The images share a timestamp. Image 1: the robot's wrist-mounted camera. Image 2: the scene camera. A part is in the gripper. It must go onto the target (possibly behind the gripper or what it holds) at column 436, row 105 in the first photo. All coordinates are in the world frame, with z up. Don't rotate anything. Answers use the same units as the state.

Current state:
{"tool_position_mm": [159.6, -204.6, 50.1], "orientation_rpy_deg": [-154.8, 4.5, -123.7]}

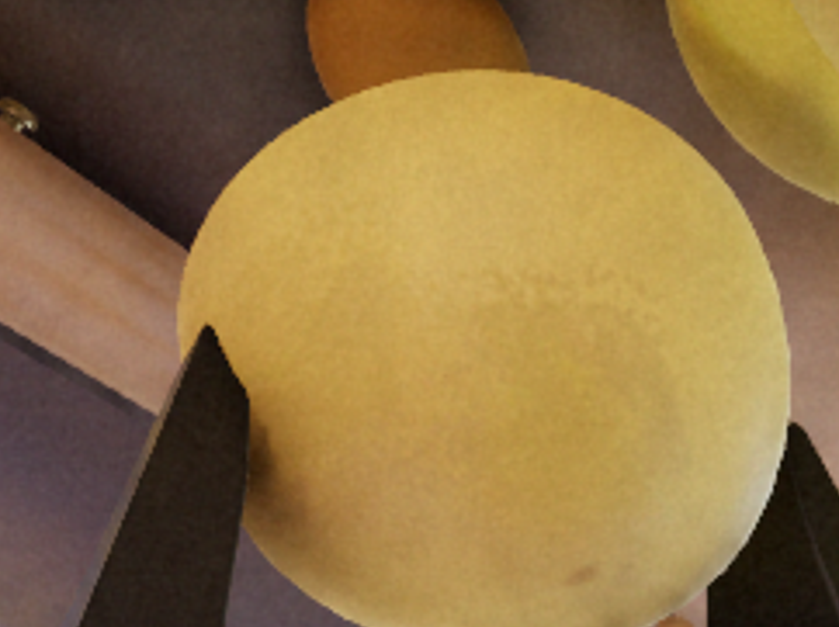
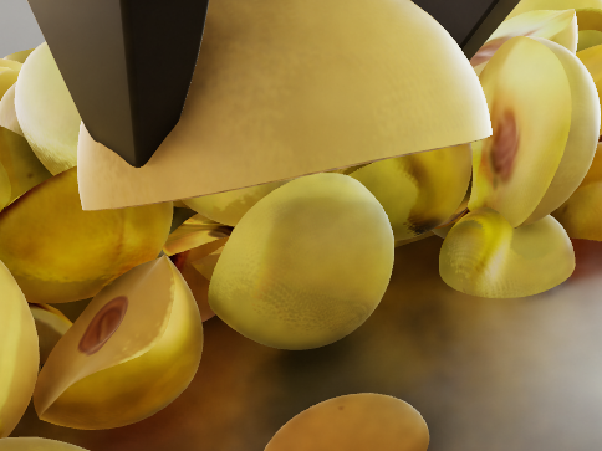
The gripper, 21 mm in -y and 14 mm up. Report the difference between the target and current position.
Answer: [0.0, -21.0, 14.0]
